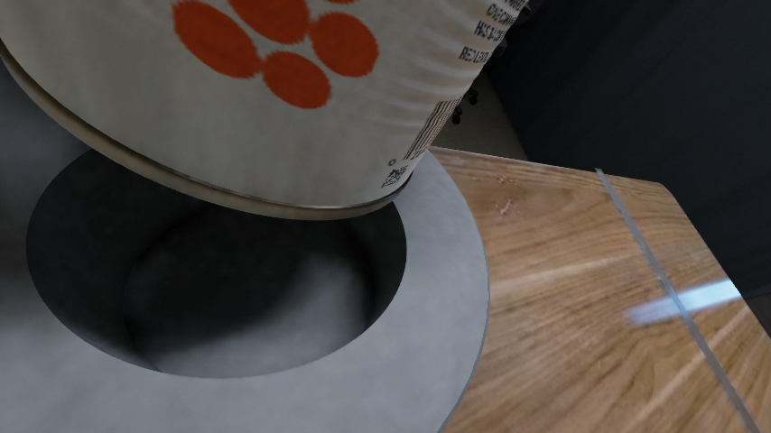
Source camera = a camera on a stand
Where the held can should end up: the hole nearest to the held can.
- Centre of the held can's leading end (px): (276, 99)
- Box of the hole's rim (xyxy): [26, 118, 406, 378]
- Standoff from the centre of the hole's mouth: 17 mm
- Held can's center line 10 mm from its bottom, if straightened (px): (276, 55)
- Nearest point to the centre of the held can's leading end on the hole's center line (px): (269, 179)
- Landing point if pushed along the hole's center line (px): (277, 154)
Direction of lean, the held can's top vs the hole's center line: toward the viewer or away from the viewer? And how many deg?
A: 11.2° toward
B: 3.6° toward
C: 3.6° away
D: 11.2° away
C
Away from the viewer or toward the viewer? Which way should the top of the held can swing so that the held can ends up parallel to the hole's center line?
Toward
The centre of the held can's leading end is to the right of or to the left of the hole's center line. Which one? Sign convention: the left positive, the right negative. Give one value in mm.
-2
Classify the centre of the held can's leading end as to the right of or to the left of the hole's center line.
Right
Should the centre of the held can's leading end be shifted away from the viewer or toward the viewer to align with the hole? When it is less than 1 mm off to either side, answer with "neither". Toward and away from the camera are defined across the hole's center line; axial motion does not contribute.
Toward
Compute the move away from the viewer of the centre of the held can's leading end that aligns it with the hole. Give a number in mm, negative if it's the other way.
-23
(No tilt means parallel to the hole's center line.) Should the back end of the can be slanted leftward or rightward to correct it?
It should be slanted leftward.
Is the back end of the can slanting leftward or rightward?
It slants rightward.
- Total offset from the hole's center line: 23 mm
